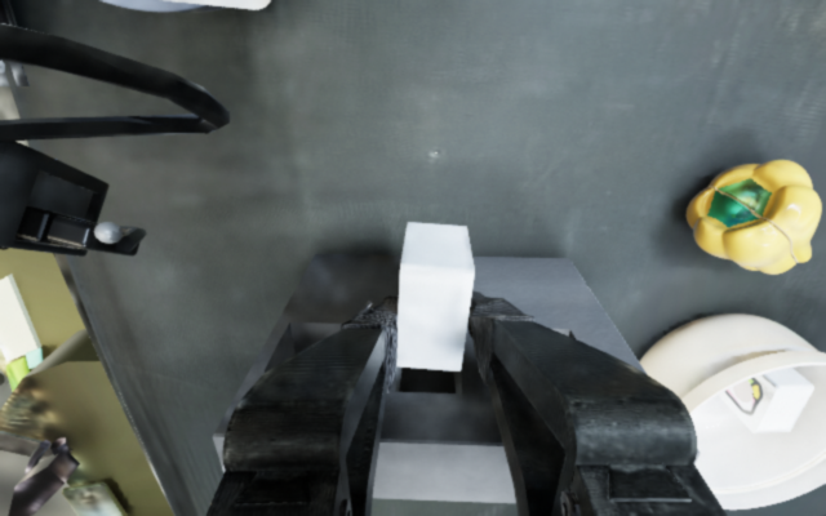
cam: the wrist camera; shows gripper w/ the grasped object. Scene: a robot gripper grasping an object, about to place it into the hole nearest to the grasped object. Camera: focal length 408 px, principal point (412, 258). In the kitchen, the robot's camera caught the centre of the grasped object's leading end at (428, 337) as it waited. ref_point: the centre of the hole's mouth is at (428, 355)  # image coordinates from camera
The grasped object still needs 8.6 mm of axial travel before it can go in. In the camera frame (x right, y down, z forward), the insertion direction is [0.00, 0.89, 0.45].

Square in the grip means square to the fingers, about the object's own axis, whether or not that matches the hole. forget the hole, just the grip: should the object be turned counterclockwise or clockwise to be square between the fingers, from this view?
counterclockwise

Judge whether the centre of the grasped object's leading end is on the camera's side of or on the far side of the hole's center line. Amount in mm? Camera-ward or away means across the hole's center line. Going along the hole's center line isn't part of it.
0 mm

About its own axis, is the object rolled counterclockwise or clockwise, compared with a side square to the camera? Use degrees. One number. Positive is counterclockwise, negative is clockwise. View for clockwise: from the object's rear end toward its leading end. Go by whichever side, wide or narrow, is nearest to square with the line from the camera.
2.3
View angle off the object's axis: 52.5 deg
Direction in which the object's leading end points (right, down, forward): [-0.06, 0.89, 0.45]
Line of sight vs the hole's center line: 49.7 deg
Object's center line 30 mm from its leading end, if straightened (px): (430, 266)
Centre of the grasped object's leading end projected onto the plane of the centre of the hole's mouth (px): (428, 355)
